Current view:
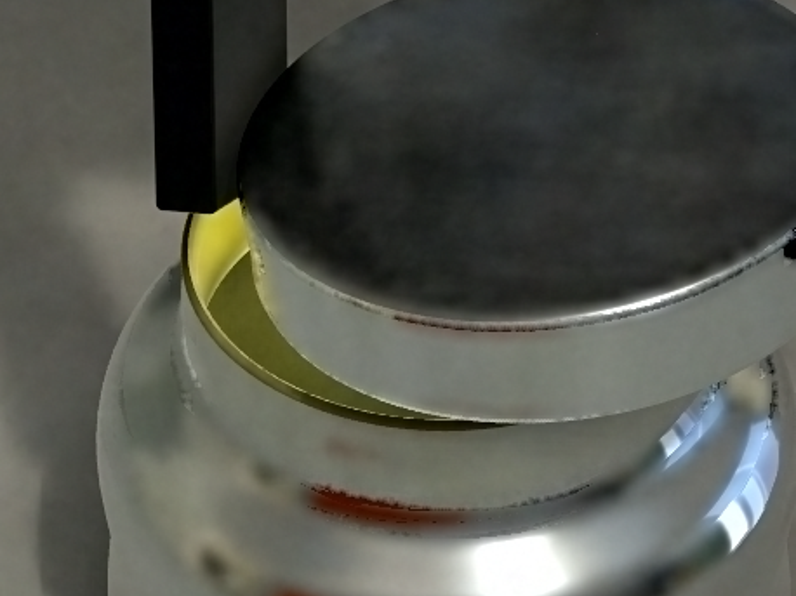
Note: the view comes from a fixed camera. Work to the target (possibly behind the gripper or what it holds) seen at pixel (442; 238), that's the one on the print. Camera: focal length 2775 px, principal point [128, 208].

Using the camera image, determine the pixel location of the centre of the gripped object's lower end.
[552, 222]
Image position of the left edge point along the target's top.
[179, 234]
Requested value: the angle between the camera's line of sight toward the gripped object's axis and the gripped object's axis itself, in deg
53°
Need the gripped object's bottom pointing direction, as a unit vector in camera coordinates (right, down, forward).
[0.19, 0.79, 0.58]
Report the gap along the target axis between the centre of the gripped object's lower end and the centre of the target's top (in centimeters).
0.8 cm
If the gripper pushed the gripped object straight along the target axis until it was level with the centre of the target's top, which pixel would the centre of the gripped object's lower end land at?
[550, 282]
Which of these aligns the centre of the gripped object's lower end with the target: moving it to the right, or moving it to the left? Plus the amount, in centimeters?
Left, 1.2 cm
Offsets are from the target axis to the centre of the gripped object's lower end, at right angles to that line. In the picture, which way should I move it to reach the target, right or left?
left
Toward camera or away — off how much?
7 mm toward the camera.
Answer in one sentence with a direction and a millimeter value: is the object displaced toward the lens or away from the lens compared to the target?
It is displaced 7 mm toward the lens.
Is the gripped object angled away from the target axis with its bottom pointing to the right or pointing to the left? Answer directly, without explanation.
Right
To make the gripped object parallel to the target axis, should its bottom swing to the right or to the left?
Left
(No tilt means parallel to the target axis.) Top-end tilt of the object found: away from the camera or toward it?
The top end is tilted 4° away from the camera.
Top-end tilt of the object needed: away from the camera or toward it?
The top end needs tilting 4° toward the camera.
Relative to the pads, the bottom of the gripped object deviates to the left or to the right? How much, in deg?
Left, 1°
